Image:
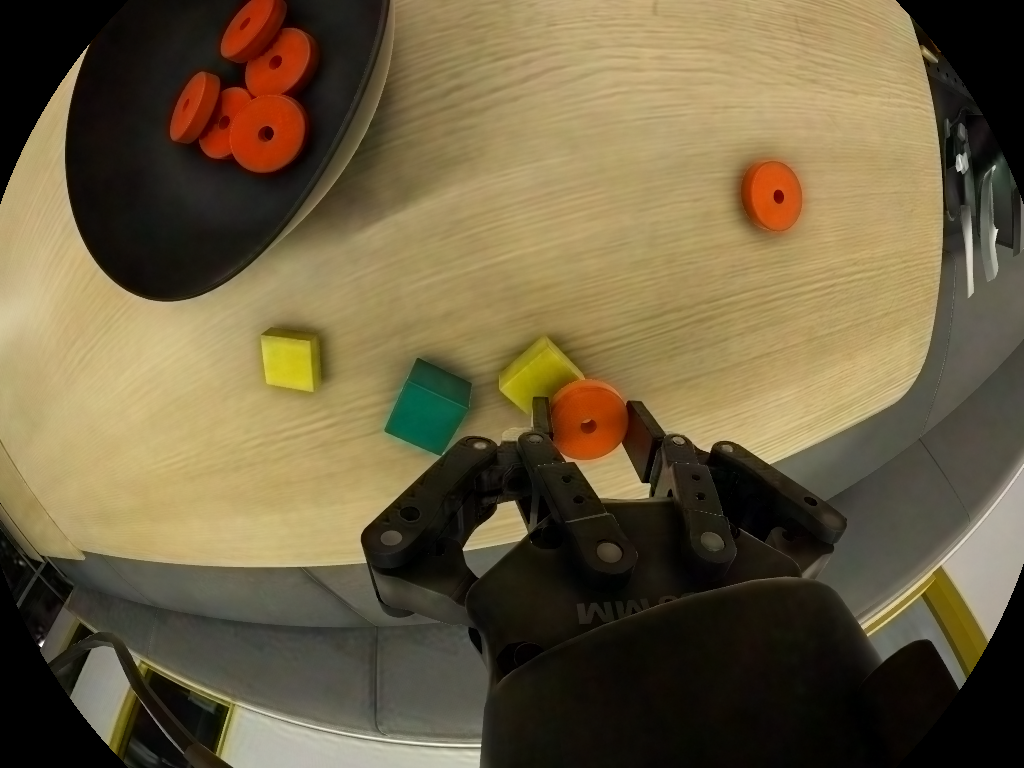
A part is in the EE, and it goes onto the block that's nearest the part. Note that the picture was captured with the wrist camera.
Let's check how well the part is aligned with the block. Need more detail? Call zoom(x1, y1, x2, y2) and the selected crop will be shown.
zoom(430, 270, 660, 500)
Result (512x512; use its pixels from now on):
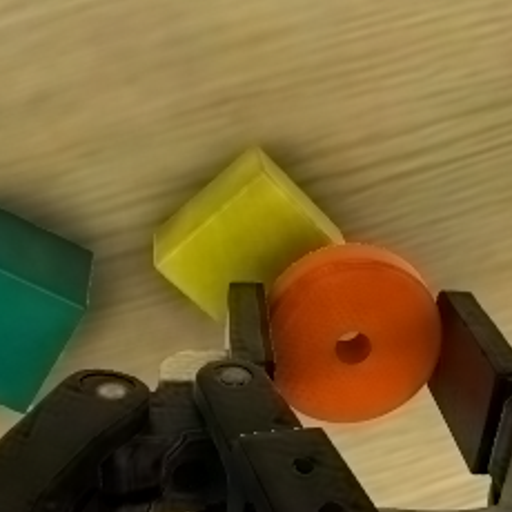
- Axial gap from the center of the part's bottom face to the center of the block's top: 12 mm

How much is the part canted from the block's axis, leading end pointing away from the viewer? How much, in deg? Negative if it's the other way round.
+7
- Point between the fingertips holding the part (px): (345, 326)

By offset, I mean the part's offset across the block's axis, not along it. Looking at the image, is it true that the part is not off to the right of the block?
No

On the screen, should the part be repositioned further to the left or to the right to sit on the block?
It should be repositioned further to the left.
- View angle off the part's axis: 28°
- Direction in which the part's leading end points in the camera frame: [0.01, -0.37, 0.93]

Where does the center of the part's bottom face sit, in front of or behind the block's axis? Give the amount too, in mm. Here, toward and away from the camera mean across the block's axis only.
Behind, 13 mm

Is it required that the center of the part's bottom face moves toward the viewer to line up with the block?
Yes
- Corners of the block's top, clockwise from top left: (151, 267), (263, 170), (356, 265), (248, 351)
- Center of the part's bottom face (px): (346, 324)
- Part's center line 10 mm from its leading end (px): (354, 347)
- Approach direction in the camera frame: [-0.03, -0.48, 0.88]
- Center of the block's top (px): (255, 266)
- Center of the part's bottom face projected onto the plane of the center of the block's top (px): (335, 295)
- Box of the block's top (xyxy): [151, 170, 356, 351]
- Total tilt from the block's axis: 7°
